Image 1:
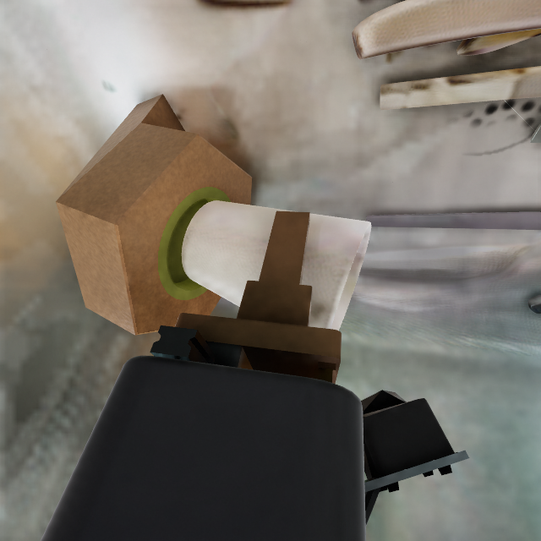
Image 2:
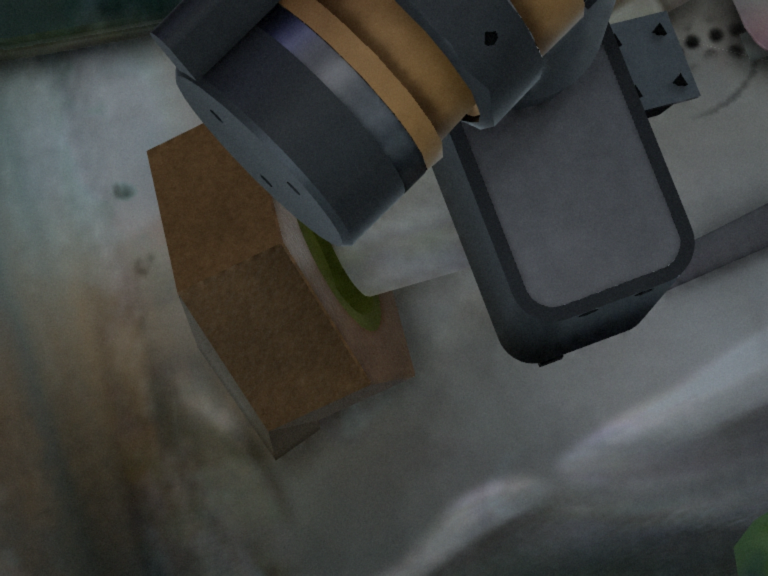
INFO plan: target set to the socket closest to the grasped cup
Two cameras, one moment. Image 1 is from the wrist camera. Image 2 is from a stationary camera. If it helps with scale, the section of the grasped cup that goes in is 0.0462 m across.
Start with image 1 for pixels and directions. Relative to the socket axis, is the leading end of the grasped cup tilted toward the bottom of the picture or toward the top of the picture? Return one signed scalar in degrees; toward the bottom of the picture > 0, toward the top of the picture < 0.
1
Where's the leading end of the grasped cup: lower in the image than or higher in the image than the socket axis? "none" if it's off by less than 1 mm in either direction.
higher
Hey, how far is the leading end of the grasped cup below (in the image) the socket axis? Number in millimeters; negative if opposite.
-3.1
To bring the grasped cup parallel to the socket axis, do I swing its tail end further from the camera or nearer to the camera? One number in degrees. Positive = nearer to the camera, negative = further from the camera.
3
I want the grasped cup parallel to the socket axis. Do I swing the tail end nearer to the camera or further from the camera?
nearer
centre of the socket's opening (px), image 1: (202, 245)
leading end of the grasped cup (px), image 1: (208, 241)
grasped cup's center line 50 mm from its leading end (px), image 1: (295, 271)
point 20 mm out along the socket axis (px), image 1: (233, 257)
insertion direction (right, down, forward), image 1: [-0.87, -0.32, 0.38]
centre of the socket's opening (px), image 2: (334, 241)
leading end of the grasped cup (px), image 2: (342, 233)
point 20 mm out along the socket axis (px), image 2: (389, 215)
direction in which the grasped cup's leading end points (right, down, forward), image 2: [-0.90, 0.38, 0.21]
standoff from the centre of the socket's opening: 2.9 mm
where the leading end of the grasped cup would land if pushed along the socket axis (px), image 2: (334, 237)
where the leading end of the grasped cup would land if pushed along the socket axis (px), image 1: (204, 240)
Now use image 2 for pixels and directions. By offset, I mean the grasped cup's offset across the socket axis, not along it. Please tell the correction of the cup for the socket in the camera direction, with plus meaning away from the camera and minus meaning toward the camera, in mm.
-2.8 mm
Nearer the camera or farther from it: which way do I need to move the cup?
Nearer the camera.
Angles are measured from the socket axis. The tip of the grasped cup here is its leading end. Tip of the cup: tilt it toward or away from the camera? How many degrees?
Away, 2°
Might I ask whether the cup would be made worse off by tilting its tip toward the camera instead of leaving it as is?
Yes
